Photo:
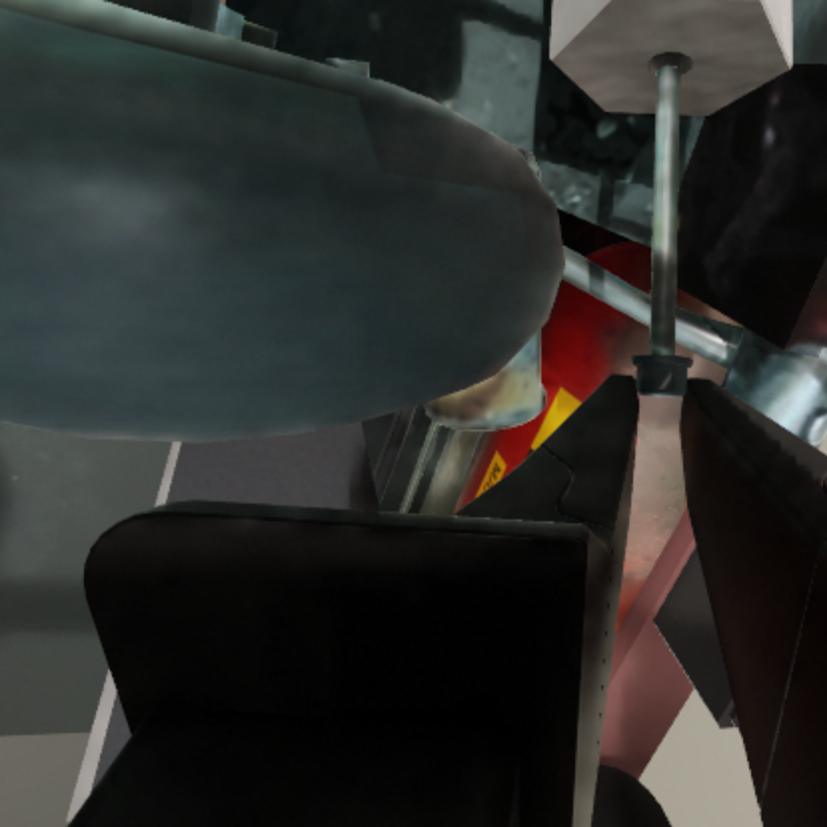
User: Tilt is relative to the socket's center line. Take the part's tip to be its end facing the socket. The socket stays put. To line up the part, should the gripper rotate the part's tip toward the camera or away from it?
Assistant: Rotate the tip 2° toward the camera.
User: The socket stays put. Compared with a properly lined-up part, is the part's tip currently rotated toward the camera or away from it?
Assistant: The tip is rotated 2° away from the camera.
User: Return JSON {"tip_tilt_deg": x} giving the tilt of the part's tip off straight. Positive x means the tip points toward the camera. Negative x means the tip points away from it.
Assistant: {"tip_tilt_deg": -2}
